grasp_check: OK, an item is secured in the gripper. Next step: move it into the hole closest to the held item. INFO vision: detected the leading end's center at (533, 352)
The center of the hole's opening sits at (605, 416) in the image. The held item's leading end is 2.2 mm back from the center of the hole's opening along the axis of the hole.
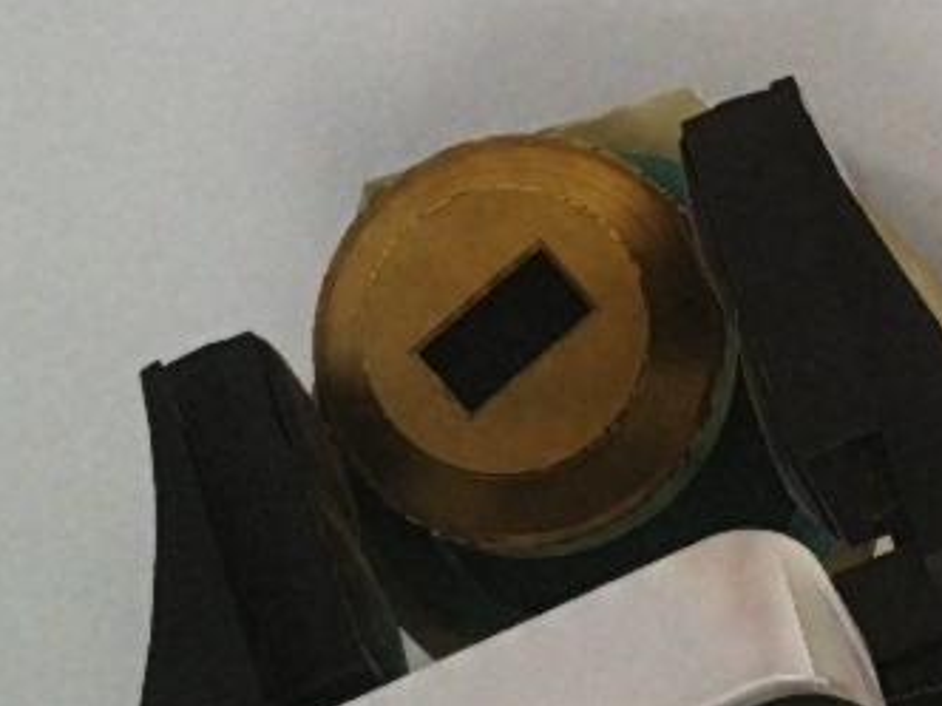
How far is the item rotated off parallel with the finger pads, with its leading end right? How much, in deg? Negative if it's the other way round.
0

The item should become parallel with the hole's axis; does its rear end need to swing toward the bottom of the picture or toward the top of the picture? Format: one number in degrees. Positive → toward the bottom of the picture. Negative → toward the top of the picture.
4

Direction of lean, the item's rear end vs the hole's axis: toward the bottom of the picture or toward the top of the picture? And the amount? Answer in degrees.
Up, 4 degrees

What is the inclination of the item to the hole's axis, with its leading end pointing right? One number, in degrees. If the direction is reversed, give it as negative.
2

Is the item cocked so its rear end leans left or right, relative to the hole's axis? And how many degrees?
Left, 2 degrees

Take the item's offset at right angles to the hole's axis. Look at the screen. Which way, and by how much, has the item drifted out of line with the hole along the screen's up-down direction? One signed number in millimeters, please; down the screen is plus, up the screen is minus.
-6.6 mm

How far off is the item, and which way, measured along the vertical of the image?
6.6 mm toward the top
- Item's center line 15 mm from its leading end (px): (507, 333)
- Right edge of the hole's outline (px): (818, 414)
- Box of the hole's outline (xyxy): [393, 203, 817, 629]
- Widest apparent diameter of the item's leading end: 414 px
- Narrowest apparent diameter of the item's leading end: 402 px
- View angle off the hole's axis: 8 degrees
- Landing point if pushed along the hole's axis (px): (536, 353)
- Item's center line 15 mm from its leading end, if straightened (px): (512, 342)
